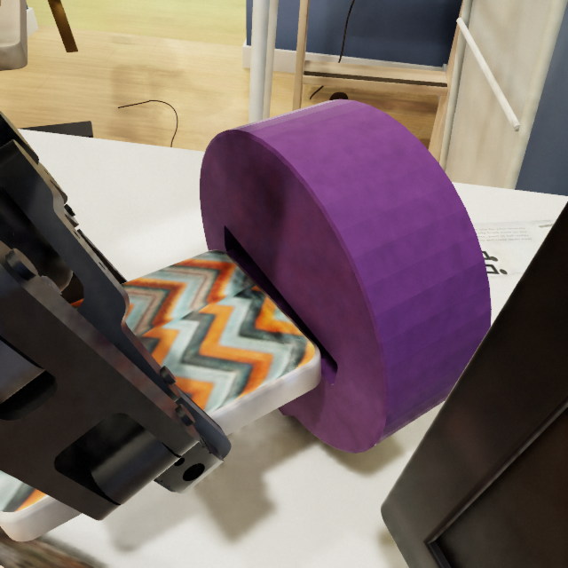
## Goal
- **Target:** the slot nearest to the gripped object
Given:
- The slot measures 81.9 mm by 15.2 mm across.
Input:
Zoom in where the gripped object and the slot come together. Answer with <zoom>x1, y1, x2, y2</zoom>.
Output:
<zoom>100, 170, 410, 480</zoom>
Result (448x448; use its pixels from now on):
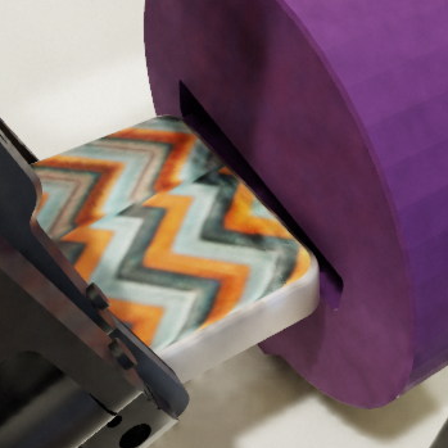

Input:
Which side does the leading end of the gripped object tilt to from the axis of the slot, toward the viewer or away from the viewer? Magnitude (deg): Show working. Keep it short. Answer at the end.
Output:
Leading end at [244, 195]
30 mm back along its center line: [143, 240]
If it were straight, that would be at [144, 241]
The difference has a component of 0.3 px away from the viewer
At about 0.83 px/mm, that's 0.3 / 0.83 = 0.4 mm
Its tail end leans asin(0.4 / 30) = 1° that way, so its leading end points toward the viewer
So: toward, 1 degree

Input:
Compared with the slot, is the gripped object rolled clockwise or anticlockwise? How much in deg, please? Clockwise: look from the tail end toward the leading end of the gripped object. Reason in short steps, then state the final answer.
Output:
Across its leading end, its midline runs from [242, 176] to [246, 214]
Matched to the slot, that would run from [245, 179] to [244, 211]
So it's rolled about 11° anticlockwise
So: anticlockwise, 11 degrees

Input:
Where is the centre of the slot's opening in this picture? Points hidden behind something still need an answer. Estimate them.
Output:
[251, 186]

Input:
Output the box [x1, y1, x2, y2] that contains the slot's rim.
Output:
[178, 77, 344, 315]

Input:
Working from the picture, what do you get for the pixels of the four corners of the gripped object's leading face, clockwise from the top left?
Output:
[179, 110], [324, 260], [324, 300], [185, 147]

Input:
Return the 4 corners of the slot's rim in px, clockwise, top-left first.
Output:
[178, 77], [344, 281], [336, 315], [180, 114]

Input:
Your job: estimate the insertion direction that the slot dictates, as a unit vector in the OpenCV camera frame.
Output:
[0.84, -0.37, 0.39]

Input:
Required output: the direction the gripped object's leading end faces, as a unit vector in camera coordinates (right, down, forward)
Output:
[0.85, -0.37, 0.38]

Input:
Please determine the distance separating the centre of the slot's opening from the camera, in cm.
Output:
20.1 cm

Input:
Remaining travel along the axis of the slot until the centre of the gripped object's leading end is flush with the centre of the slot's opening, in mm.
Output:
2.5 mm

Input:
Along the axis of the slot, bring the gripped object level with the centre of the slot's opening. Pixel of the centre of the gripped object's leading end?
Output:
[252, 192]

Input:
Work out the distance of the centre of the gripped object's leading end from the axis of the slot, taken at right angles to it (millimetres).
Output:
1.8 mm
